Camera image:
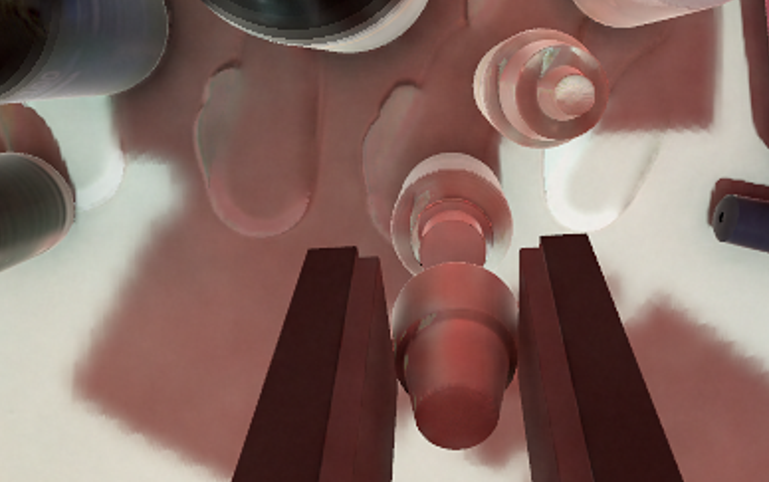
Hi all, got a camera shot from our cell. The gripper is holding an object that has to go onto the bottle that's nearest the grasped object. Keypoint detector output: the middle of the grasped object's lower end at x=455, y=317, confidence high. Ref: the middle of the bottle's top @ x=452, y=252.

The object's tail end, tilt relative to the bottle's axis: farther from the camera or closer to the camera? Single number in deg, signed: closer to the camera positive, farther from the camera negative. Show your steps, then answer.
If it were straight, the object would be seen about 22° from end-on
It's seen about 30° from end-on
Its tail end leans 30 - 22 = 8° farther from the camera, so its leading end points closer to the camera
=> -8
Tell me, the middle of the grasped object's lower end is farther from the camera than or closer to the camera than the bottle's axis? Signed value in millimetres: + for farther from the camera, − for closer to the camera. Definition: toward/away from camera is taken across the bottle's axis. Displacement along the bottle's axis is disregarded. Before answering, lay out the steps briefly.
Leading end at x=455, y=317, bottle at x=452, y=252
Gap along the axis ≈ 35.2 mm
Pushed straight on, it lands at x=454, y=254
Its miss has a component of 1.4 px farther from the camera
Scale that way ≈ 4.55 px/mm
Offset = 1.4 / 4.55 = 0.3 mm
=> +0.3
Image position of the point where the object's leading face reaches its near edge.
x=454, y=260
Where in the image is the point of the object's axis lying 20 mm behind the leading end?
x=457, y=398
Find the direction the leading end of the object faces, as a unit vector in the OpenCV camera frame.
[-0.07, -0.31, 0.95]
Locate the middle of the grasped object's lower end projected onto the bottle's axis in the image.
x=453, y=316
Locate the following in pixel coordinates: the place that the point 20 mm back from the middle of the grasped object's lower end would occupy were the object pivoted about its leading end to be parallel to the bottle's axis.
x=457, y=378
